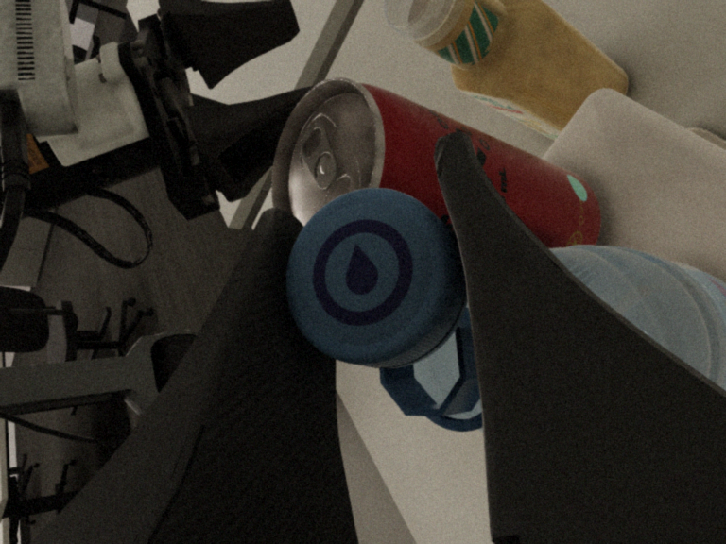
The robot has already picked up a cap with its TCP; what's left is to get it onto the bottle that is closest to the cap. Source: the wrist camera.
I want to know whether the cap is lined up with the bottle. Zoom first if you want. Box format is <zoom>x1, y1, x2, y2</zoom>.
<zoom>200, 104, 640, 544</zoom>
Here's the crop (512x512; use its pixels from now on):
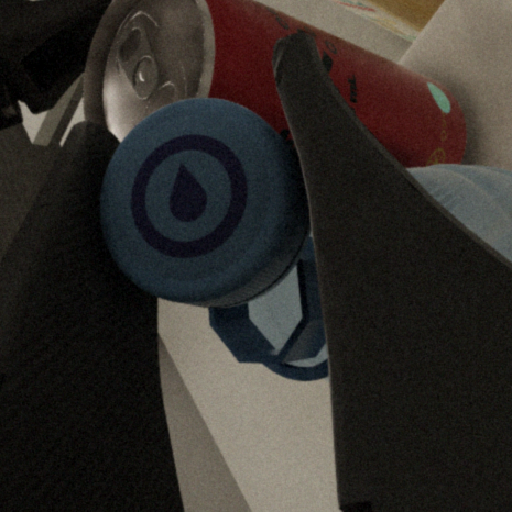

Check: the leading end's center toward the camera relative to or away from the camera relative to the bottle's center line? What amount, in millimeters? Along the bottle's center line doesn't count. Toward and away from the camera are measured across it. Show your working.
Leading end at [218, 211], bottle at [252, 295]
Gap along the axis ≈ 12.0 mm
Pushed straight on, it lands at [266, 214]
Its miss has a component of 14.5 px toward the camera
Scale that way ≈ 4.23 px/mm
Offset = 14.5 / 4.23 = 3.4 mm
Final answer: 3.4 mm toward

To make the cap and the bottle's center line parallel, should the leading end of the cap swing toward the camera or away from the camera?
Toward

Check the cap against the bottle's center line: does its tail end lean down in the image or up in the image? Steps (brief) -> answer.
Leading end at [218, 211]
10 mm back along its center line: [195, 199]
If it were straight, that would be at [172, 207]
The difference has a component of 6.7 px up in the image
At about 6.59 px/mm, that's 6.7 / 6.59 = 1.0 mm
Its tail end leans asin(1.0 / 10) = 6° that way, so its leading end points down in the image
Final answer: Up

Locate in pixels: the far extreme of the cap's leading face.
[134, 209]

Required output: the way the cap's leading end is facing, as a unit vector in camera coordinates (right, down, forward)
[0.39, 0.20, 0.90]

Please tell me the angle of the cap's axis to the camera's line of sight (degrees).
23

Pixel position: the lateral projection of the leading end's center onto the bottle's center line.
[204, 298]
